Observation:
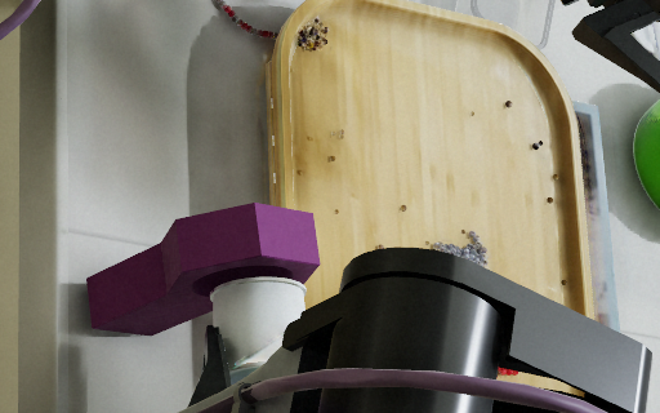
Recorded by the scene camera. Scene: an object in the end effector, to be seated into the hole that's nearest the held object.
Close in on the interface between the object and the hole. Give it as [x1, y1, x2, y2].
[140, 203, 350, 413]
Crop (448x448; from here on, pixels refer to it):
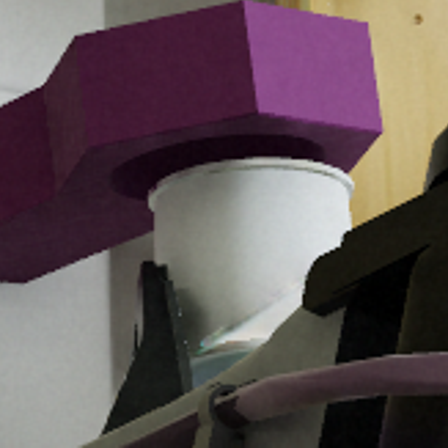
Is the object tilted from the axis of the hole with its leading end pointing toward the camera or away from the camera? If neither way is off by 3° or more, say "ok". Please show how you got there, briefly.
If it were straight, the object would be seen about 74° from end-on
It's seen about 72° from end-on
Its rear end leans 74 - 72 = 2° toward the camera, so its leading end points away from the camera
=> ok
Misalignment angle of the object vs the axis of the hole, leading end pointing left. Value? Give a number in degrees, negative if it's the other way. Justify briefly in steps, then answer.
Leading end at (250, 189)
30 mm back along its center line: (257, 310)
If it were straight, that would be at (266, 310)
The difference has a component of 9.0 px left
At about 4.24 px/mm, that's 9.0 / 4.24 = 2.1 mm
Its rear end leans asin(2.1 / 30) = 4° that way, so its leading end points right
=> -4
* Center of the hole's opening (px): (217, 168)
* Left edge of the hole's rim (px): (106, 183)
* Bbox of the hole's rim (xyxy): [107, 133, 326, 202]
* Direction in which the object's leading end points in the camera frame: [-0.06, -0.94, 0.33]
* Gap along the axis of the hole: 3.2 mm
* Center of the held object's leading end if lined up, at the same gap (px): (218, 181)
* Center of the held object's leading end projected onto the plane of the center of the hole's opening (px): (248, 176)
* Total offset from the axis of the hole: 12.5 mm
